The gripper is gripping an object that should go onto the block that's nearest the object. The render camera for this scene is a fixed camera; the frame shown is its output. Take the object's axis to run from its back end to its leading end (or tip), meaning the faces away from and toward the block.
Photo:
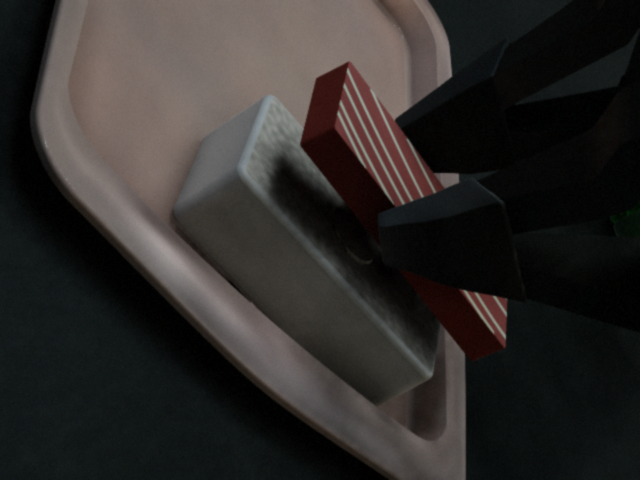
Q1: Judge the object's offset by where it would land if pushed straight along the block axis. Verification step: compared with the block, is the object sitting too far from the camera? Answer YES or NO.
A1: NO

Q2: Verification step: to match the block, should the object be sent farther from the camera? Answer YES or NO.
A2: YES

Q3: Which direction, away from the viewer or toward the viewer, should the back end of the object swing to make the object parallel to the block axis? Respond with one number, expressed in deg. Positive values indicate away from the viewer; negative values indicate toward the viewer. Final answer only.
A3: -1

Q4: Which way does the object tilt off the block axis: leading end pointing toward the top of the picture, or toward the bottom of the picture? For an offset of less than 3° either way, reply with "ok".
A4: Up

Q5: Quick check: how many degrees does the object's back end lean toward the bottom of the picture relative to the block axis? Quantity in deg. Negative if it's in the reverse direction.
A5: 6

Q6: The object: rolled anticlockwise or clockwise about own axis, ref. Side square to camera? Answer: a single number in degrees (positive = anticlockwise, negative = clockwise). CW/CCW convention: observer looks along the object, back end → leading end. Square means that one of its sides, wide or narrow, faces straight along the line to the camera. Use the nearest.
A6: 33

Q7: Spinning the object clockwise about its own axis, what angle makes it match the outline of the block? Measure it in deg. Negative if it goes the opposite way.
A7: 6

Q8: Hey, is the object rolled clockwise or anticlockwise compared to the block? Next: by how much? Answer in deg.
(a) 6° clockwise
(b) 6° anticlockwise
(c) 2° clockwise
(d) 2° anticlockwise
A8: b

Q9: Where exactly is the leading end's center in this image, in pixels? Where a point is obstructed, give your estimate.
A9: (394, 221)

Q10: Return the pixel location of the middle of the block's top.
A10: (354, 233)

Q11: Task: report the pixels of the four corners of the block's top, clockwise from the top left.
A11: (273, 88), (448, 289), (435, 380), (244, 168)

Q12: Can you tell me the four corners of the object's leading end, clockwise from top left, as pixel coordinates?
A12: (314, 74), (476, 286), (471, 362), (299, 145)

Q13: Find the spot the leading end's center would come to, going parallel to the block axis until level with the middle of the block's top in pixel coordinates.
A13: (357, 243)
